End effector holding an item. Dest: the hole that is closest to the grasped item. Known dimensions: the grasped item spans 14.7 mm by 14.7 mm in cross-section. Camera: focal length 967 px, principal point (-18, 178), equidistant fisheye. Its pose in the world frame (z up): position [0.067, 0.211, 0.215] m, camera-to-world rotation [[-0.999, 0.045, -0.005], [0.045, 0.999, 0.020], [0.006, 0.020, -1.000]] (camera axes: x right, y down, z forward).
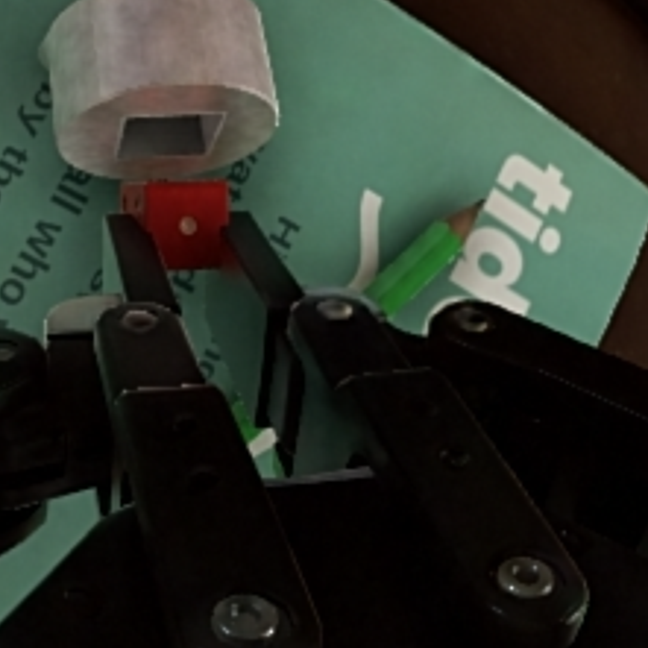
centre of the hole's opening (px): (168, 137)
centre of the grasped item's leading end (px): (172, 181)
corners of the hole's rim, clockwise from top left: (125, 118), (223, 113), (206, 154), (116, 158)
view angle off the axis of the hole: 66 degrees
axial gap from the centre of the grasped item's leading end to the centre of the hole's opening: 4.3 mm
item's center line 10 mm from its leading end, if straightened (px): (179, 236)
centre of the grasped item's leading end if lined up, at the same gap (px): (171, 161)
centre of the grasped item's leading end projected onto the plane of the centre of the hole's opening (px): (169, 158)
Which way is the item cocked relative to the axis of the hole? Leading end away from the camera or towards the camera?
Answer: towards
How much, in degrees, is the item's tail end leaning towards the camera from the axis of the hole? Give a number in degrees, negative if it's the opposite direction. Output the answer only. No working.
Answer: -21
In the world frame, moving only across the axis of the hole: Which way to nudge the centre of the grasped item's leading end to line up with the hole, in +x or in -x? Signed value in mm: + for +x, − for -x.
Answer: 1.7
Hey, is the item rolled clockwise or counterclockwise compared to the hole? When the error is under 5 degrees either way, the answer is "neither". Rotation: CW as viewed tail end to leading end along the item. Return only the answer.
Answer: clockwise
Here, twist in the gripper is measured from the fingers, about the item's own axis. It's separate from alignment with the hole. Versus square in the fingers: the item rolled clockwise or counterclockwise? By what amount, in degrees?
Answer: 10 degrees clockwise
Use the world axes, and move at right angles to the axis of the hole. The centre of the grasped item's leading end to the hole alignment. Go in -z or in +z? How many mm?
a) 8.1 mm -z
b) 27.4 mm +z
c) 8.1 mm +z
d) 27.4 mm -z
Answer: c
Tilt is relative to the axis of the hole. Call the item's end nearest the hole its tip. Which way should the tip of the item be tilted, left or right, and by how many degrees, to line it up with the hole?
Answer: Left, 5 degrees
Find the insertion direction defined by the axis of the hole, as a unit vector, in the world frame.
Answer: [0.00, -0.91, -0.41]
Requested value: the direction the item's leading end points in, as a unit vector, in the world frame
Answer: [-0.01, -1.00, -0.03]
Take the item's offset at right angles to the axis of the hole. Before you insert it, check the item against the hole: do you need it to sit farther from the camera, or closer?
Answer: Closer
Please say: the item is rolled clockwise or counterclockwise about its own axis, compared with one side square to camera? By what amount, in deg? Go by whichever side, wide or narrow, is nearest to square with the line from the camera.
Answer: 20 degrees clockwise
